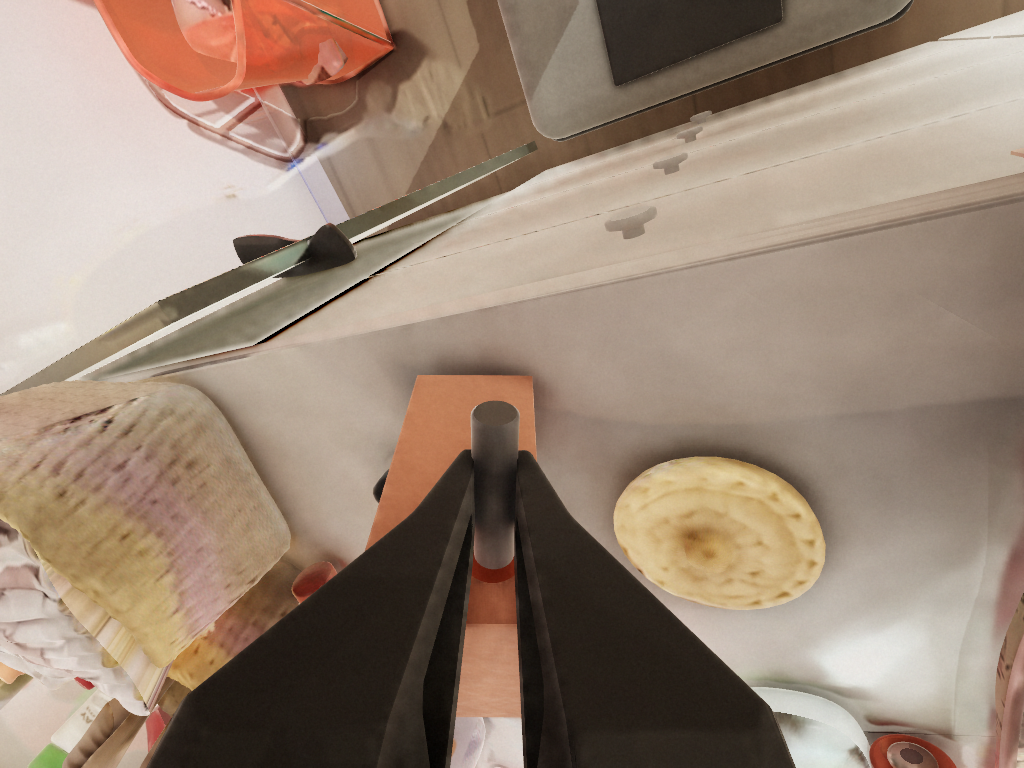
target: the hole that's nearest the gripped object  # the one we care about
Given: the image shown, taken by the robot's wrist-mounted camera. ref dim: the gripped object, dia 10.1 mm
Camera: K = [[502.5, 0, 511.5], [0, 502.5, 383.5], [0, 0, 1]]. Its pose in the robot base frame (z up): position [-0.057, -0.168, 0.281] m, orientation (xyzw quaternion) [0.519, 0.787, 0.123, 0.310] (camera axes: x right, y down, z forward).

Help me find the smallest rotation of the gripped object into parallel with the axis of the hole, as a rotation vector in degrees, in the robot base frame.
[-1, 2, 0]
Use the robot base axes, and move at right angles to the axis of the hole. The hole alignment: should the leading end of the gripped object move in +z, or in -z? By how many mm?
-z, 2.1 mm
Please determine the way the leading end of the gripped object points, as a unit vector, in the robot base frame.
[0.96, 0.28, 0.03]
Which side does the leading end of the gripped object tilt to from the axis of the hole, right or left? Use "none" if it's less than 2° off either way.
none
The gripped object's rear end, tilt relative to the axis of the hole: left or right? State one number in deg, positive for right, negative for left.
1
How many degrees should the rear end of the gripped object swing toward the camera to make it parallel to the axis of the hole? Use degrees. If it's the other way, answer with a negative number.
2
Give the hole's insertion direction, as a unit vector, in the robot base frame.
[0.96, 0.28, 0.00]
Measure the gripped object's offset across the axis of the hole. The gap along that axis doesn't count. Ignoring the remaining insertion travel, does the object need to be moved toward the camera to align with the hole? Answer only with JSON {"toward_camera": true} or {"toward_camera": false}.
{"toward_camera": false}
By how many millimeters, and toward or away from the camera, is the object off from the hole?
2.4 mm toward the camera.
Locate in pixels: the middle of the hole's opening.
[493, 557]
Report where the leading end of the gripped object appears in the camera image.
[494, 556]
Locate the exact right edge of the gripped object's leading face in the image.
[514, 555]
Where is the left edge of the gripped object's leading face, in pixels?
[474, 556]
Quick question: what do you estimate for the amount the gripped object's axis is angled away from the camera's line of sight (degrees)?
39°
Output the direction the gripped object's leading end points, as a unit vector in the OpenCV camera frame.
[-0.02, 0.85, 0.53]
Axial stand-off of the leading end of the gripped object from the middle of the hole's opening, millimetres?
3.5 mm
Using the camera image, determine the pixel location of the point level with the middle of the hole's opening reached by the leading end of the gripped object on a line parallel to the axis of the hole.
[494, 565]
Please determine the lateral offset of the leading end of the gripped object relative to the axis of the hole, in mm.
2.4 mm
